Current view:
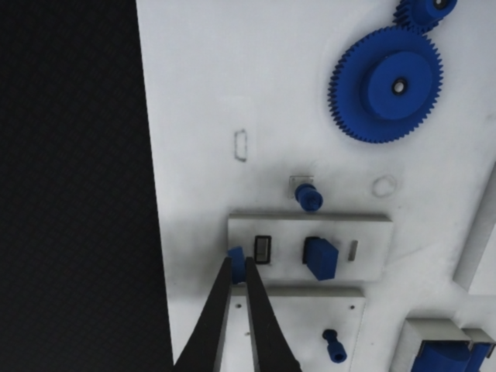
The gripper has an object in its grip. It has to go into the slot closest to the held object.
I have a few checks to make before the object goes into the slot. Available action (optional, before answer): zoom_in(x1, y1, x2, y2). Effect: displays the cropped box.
zoom_in(190, 230, 290, 330)
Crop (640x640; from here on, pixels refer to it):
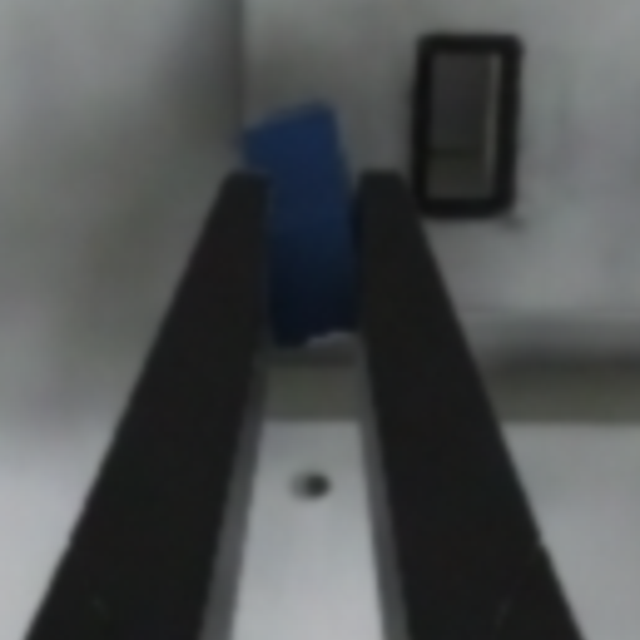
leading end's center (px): x=315, y=192
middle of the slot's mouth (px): x=463, y=129
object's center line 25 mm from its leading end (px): x=312, y=275
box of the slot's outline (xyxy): [426, 52, 502, 203]
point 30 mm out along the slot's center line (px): x=487, y=316
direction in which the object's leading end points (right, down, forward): [-0.03, 0.04, 1.00]
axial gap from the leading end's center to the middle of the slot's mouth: 9.9 mm
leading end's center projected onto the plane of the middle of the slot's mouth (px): x=317, y=137
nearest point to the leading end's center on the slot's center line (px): x=470, y=182
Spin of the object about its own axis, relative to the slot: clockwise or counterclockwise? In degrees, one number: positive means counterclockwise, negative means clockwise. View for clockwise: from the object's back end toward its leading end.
15
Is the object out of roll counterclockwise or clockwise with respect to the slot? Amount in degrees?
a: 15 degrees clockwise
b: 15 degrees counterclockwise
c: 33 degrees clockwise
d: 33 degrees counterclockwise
b
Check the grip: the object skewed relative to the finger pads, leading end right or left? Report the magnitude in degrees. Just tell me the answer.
0 degrees
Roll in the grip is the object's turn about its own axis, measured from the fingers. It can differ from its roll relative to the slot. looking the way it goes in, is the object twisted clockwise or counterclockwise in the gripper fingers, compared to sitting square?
counterclockwise
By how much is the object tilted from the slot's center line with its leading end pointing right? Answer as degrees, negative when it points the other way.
-2
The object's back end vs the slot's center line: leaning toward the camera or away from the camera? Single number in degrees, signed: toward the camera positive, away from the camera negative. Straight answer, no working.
20
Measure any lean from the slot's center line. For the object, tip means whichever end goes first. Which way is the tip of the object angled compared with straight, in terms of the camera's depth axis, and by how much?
Away from the camera, 20°
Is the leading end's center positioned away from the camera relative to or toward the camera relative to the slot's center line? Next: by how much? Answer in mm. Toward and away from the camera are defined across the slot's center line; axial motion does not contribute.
away, 0.3 mm
